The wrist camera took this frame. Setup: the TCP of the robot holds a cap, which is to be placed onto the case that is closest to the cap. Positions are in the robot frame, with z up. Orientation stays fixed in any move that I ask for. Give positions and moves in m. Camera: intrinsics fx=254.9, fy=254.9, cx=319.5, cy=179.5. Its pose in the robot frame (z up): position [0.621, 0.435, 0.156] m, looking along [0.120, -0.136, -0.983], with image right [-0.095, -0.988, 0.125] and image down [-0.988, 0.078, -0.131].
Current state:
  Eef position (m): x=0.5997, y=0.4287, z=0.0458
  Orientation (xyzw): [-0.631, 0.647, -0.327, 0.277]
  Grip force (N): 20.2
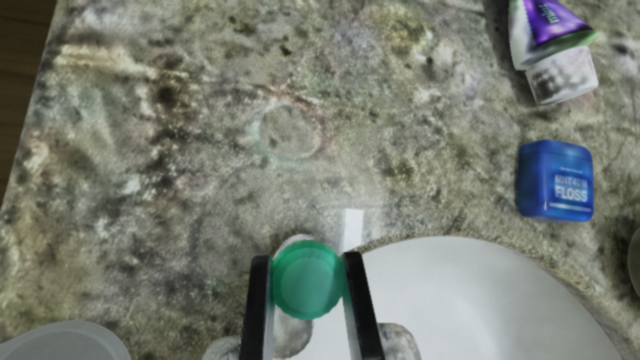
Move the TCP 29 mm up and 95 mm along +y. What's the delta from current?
x=0.0000, y=0.0950, z=0.0290
